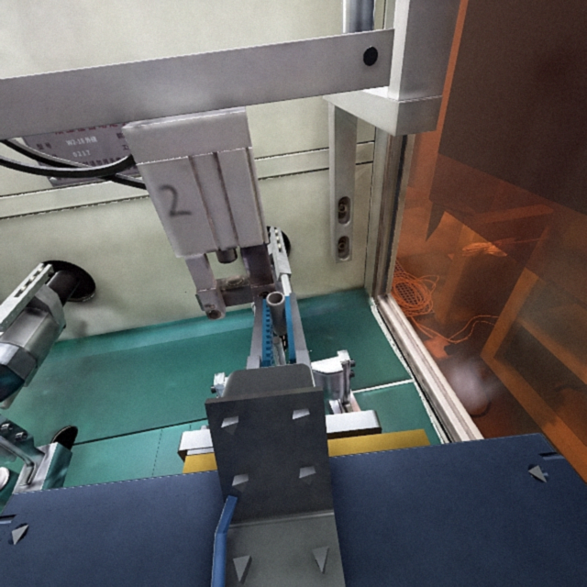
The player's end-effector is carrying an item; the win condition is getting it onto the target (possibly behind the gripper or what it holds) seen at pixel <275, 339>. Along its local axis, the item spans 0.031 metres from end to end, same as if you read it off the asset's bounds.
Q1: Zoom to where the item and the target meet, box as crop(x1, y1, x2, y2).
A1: crop(250, 260, 350, 360)
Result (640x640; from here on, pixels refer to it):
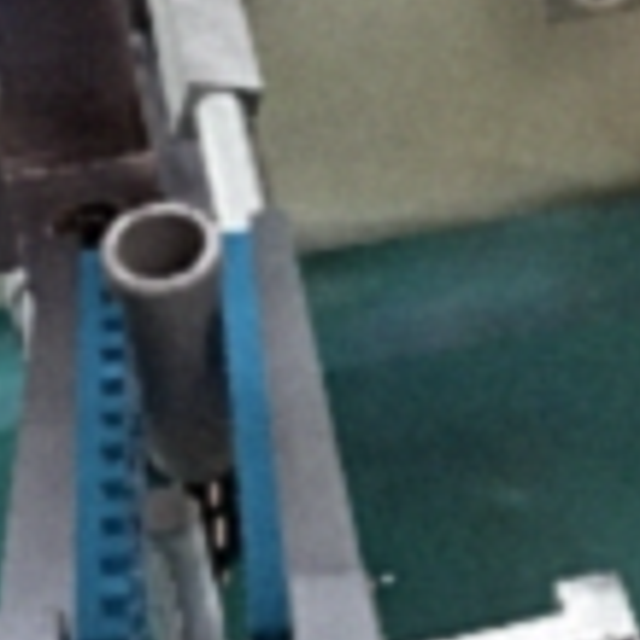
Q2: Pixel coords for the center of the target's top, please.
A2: [162, 508]
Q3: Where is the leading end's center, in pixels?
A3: [196, 446]
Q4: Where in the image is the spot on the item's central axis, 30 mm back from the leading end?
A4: [160, 248]
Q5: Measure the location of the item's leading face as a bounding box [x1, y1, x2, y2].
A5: [150, 409, 242, 484]
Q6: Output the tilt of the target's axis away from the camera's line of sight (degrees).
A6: 41 deg
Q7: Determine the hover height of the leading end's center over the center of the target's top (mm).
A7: 6.9 mm
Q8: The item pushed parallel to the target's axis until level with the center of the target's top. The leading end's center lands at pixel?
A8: [204, 490]
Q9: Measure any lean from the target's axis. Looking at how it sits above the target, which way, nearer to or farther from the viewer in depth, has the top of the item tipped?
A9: Toward the viewer
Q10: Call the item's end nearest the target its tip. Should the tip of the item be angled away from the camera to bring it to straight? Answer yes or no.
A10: no
